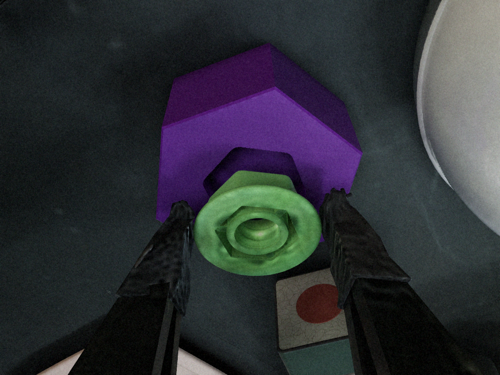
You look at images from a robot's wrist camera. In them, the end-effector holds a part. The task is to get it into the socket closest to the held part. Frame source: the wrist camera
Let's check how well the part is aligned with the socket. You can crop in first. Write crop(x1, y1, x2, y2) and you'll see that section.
crop(180, 90, 360, 270)
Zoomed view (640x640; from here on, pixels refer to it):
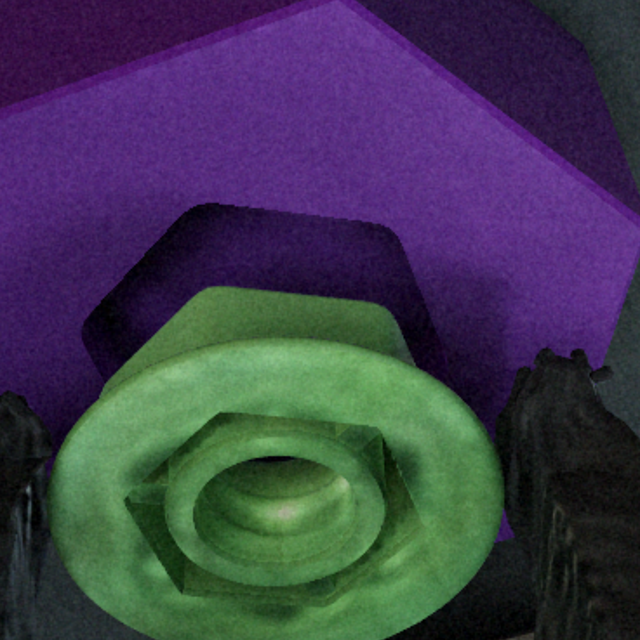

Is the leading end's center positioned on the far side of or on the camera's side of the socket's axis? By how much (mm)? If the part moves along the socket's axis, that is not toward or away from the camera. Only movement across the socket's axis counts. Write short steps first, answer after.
Leading end at (270, 403), socket at (266, 351)
Gap along the axis ≈ 3.1 mm
Pushed straight in, it lands at (269, 380)
Its miss has a component of 29.0 px away from the camera
Scale that way ≈ 9.79 px/mm
Offset = 29.0 / 9.79 = 3.0 mm
=> Far side, 3.0 mm

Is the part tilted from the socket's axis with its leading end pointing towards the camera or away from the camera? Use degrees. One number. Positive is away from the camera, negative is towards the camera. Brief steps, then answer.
Leading end at (270, 403)
10 mm back along its center line: (275, 492)
If it were straight, that would be at (274, 484)
The difference has a component of 9.0 px away from the camera
At about 9.93 px/mm, that's 9.0 / 9.93 = 0.9 mm
Its rear end leans asin(0.9 / 10) = 5° that way, so its leading end points towards the camera
=> -5

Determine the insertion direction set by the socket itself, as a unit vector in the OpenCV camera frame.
[-0.02, -0.59, 0.81]

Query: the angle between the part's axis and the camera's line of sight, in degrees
43 degrees

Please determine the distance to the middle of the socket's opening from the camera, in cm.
14.5 cm

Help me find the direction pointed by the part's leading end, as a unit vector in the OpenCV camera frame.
[-0.02, -0.66, 0.75]

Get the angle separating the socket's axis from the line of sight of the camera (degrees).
36 degrees
